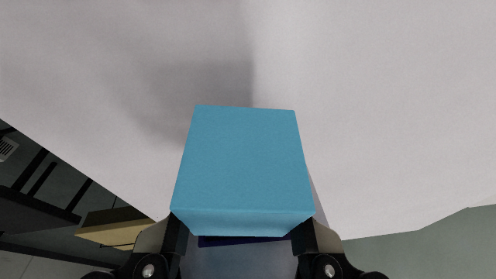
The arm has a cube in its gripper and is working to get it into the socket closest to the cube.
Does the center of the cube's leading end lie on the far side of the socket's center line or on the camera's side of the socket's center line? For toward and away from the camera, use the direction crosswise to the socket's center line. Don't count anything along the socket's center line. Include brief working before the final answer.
Leading end at (240, 191), socket at (243, 197)
Gap along the axis ≈ 14.1 mm
Pushed straight in, it lands at (238, 199)
Its miss has a component of 3.5 px towards the camera
Scale that way ≈ 1.16 px/mm
Offset = 3.5 / 1.16 = 3.0 mm
=> Camera's side
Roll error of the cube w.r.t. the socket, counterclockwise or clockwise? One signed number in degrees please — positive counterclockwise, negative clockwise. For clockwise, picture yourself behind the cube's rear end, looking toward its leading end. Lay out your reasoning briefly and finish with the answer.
Across its leading end, its midline runs from (200, 190) to (278, 193)
Matched to the socket, that would run from (199, 194) to (278, 189)
So it's rolled about 5° clockwise
=> -5
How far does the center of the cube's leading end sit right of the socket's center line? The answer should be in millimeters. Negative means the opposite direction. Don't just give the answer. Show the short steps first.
Leading end at (240, 191), socket at (243, 197)
Gap along the axis ≈ 14.1 mm
Pushed straight in, it lands at (238, 199)
Its miss has a component of 3.9 px left
Scale that way ≈ 1.21 px/mm
Offset = 3.9 / 1.21 = 3.2 mm
=> -3.2
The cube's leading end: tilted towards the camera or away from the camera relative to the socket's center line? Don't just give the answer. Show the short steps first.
If it were straight, the cube would be seen about 26° from end-on
It's seen about 20° from end-on
Its rear end leans 26 - 20 = 6° towards the camera, so its leading end points away from the camera
=> Away
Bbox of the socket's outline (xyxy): [203, 164, 287, 241]
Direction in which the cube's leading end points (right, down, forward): [-0.08, 0.59, 0.80]
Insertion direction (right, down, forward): [-0.11, 0.67, 0.74]
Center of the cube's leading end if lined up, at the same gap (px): (244, 189)
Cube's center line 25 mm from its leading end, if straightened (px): (242, 174)
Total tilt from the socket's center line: 6°
